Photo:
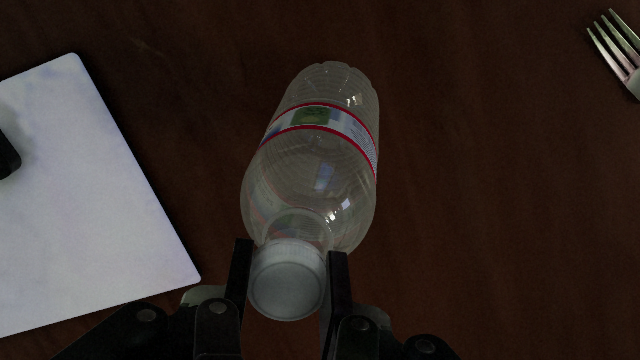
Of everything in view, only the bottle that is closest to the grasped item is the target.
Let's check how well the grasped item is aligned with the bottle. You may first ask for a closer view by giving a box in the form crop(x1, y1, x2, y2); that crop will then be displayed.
crop(210, 180, 360, 330)
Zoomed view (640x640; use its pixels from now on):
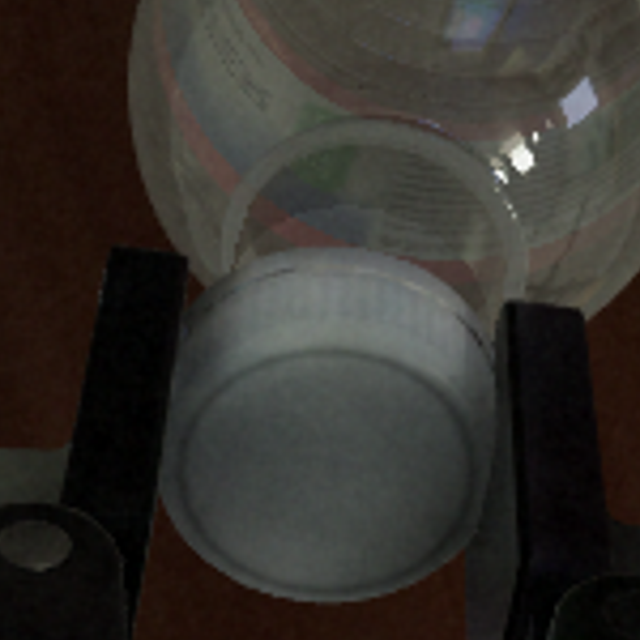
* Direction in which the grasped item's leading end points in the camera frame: [-0.03, -0.43, 0.90]
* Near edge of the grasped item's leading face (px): (366,247)
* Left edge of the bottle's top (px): (224,288)
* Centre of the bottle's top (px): (356,322)
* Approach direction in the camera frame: [0.10, -0.43, 0.90]
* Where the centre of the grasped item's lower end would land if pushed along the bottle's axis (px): (358,283)
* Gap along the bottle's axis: 17 mm
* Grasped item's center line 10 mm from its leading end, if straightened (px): (312,460)
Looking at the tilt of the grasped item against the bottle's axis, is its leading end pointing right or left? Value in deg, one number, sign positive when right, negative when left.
-7.1
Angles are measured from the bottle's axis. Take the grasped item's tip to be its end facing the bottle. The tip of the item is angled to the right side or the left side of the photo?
It is angled to the left side.
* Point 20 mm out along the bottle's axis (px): (323,452)
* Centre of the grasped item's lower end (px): (330,389)
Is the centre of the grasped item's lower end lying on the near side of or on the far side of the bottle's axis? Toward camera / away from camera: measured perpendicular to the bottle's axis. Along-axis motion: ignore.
Near side
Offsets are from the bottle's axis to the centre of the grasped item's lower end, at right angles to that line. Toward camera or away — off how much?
4 mm toward the camera.
